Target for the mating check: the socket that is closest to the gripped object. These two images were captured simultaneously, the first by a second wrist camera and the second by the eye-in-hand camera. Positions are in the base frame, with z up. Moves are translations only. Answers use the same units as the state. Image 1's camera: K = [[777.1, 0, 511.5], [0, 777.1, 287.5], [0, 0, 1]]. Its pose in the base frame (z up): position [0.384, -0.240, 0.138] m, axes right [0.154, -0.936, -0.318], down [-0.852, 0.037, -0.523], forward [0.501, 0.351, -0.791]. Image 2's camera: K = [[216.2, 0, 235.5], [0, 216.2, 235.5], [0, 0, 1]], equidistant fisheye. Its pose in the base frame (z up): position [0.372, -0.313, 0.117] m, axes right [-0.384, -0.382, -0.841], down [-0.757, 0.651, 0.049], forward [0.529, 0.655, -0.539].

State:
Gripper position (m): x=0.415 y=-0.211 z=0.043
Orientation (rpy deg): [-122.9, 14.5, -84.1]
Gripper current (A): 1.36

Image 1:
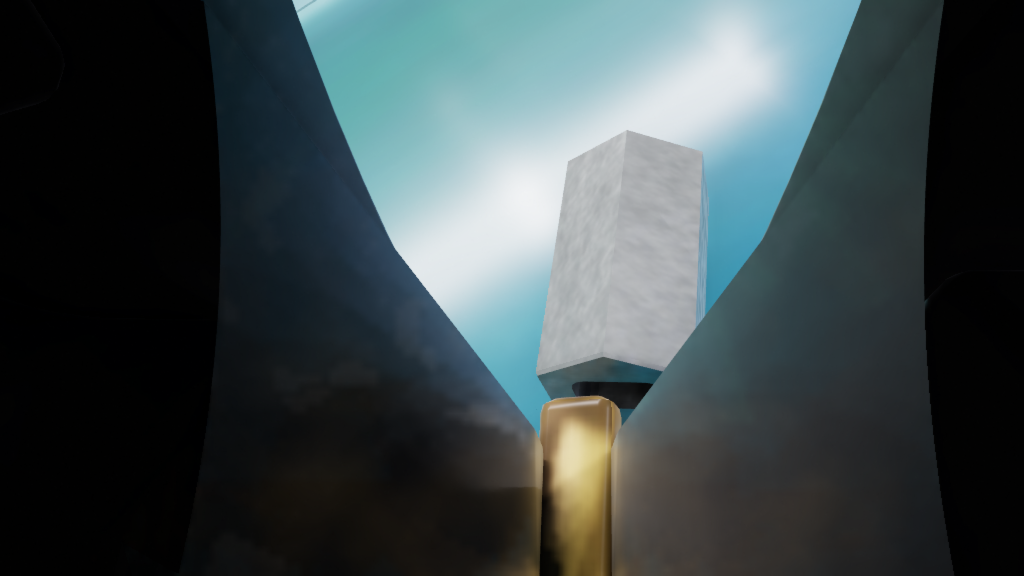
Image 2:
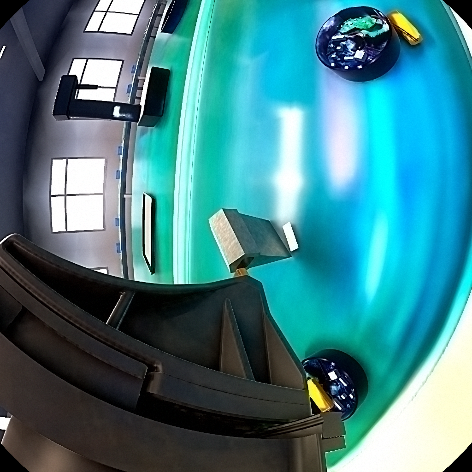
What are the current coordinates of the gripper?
x=0.415 y=-0.211 z=0.043
